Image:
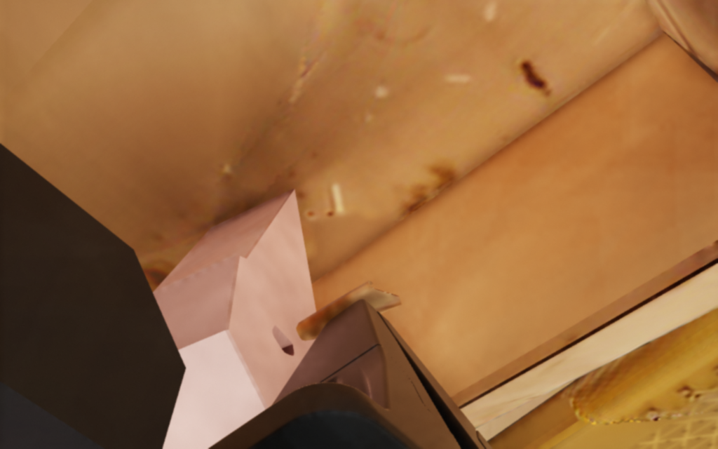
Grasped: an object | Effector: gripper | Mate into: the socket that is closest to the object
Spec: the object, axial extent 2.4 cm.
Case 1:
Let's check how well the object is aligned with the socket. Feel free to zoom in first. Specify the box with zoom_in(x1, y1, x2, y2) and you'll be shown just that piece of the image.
zoom_in(210, 219, 440, 449)
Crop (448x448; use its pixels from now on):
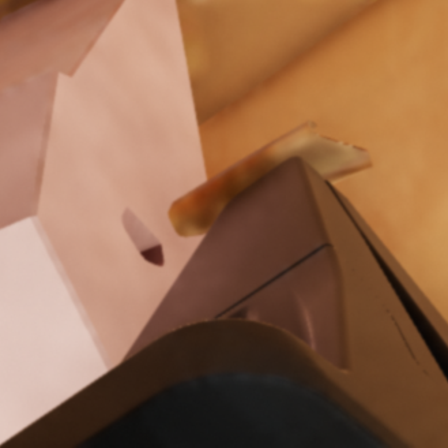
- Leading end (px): (173,221)
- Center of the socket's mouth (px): (143,240)
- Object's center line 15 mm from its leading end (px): (291,171)
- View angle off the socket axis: 64 degrees
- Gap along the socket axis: 4 mm
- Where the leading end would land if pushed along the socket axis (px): (140,234)
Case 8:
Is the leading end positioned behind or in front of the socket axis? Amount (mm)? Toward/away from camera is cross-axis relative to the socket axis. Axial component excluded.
0 mm
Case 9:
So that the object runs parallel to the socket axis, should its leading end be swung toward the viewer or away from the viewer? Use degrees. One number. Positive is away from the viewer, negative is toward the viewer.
+5
